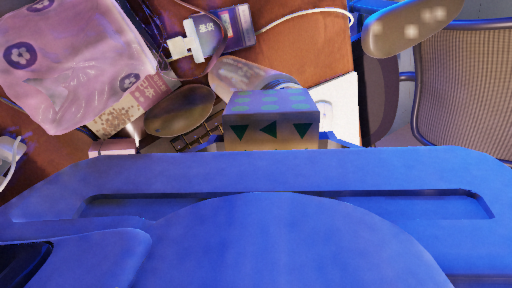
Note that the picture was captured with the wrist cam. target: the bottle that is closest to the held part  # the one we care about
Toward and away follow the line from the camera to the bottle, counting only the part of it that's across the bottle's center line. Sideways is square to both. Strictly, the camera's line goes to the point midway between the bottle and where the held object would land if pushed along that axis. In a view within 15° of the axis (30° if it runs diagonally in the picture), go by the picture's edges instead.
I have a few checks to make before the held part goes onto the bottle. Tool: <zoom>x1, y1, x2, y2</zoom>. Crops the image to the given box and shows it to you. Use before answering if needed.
<zoom>170, 20, 350, 200</zoom>
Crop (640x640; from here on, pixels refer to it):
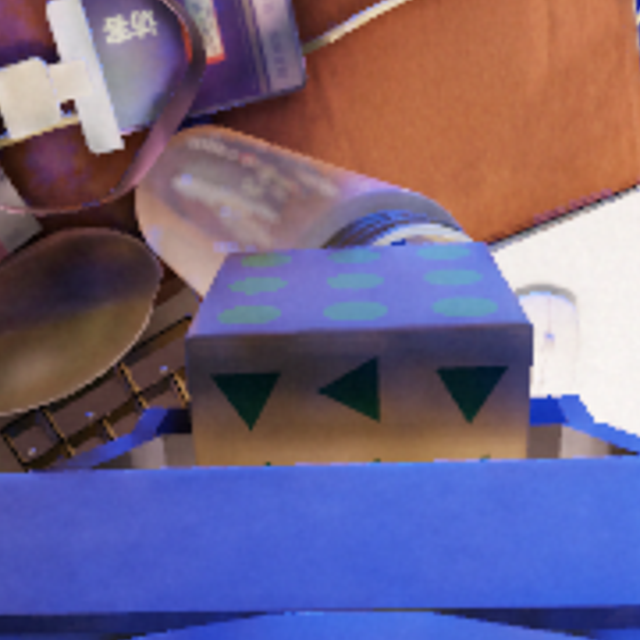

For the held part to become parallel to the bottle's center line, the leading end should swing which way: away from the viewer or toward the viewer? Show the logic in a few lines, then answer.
Leading end at [358, 367]
30 mm back along its center line: [359, 422]
If it were straight, that would be at [421, 417]
The difference has a component of 39.6 px toward the viewer
At about 3.94 px/mm, that's 39.6 / 3.94 = 10.1 mm
Its rear end leans asin(10.1 / 30) = 20° that way, so its leading end points away from the viewer
Answer: Toward

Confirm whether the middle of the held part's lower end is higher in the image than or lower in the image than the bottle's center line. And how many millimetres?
16.1 mm lower

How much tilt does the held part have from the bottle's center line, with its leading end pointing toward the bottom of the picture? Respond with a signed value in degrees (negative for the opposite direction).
-15

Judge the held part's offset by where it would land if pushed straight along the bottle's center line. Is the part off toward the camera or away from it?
toward
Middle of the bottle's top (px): [416, 328]
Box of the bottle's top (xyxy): [323, 226, 503, 422]
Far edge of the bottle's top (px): [481, 375]
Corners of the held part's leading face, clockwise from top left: [224, 251], [486, 239], [477, 472], [246, 479]
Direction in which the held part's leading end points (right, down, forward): [0.05, -0.44, 0.90]
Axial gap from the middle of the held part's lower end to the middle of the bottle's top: 22.1 mm
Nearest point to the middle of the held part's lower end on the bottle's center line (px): [460, 356]
